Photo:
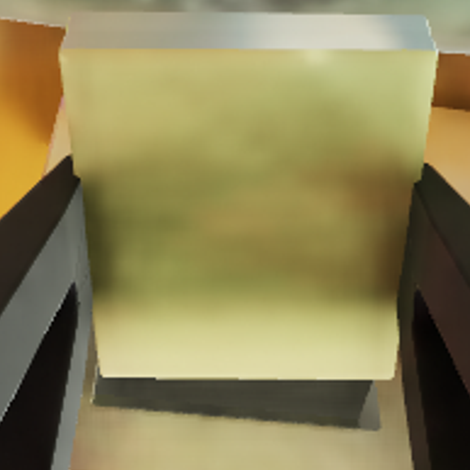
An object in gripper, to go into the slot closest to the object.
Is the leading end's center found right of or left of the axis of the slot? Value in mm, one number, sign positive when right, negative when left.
+0.1
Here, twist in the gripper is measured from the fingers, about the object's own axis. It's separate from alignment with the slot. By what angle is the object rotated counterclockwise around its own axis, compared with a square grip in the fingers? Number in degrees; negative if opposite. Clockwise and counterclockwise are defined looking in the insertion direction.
0
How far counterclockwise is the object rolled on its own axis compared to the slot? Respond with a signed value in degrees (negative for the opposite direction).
0
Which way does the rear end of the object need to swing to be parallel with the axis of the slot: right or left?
right
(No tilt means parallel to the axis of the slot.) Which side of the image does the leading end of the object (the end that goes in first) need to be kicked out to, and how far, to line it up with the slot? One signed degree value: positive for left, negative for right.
9°
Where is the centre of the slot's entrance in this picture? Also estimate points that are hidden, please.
(238, 390)
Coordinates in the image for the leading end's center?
(247, 357)
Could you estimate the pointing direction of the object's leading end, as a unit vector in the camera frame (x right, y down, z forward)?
[-0.01, 0.85, 0.53]
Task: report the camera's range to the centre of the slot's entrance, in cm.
13.9 cm
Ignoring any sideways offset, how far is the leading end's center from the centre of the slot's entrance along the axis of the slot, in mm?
7.2 mm
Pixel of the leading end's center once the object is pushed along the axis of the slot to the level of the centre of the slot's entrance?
(238, 391)
